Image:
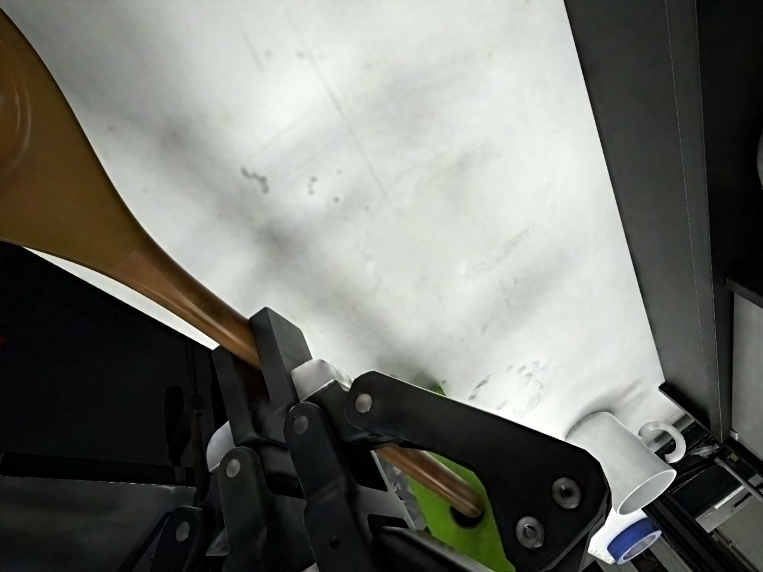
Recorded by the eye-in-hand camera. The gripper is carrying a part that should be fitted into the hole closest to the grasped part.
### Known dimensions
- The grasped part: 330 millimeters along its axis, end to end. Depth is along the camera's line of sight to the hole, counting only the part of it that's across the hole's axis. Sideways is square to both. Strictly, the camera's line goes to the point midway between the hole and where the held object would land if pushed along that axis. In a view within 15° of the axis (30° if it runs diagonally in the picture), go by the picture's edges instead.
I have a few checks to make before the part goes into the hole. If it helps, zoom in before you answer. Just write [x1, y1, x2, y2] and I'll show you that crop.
[410, 430, 510, 530]
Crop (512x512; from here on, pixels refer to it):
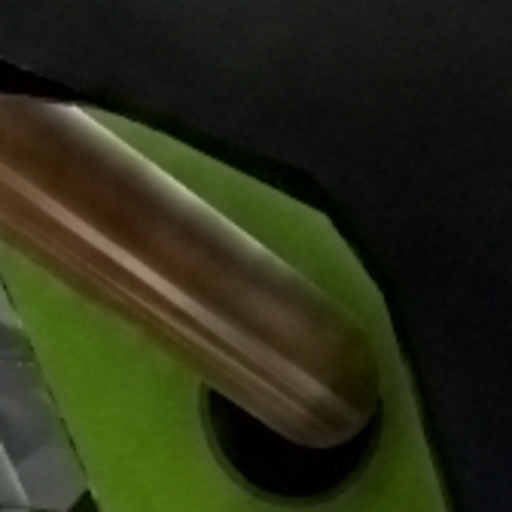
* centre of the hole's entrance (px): (289,404)
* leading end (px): (321,377)
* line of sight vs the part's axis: 24 deg
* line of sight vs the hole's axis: 21 deg
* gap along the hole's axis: 4 mm
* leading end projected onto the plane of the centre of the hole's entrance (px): (329,389)
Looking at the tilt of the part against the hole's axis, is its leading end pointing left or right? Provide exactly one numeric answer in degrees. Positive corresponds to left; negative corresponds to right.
-11
